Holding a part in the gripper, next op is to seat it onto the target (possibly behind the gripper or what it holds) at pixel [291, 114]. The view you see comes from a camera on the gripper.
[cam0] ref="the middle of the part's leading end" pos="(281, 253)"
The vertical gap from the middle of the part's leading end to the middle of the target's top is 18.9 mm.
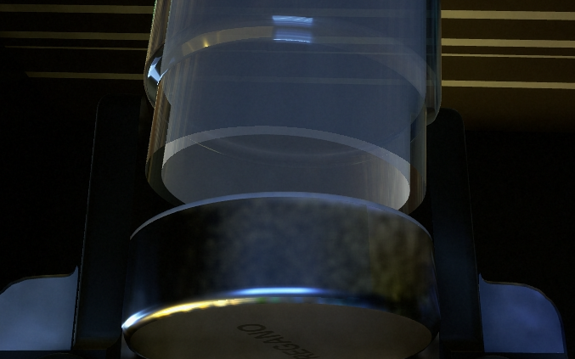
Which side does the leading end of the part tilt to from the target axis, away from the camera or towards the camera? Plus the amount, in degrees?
away, 3 deg
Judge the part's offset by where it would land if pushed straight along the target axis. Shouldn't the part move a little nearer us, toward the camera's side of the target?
Yes
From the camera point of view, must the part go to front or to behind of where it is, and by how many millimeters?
To front, 8 mm
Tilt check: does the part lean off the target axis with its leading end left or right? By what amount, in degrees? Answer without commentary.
left, 4 deg
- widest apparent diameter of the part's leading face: 306 px
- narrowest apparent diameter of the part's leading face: 108 px
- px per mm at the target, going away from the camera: 3.2
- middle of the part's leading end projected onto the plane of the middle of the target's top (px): (290, 138)
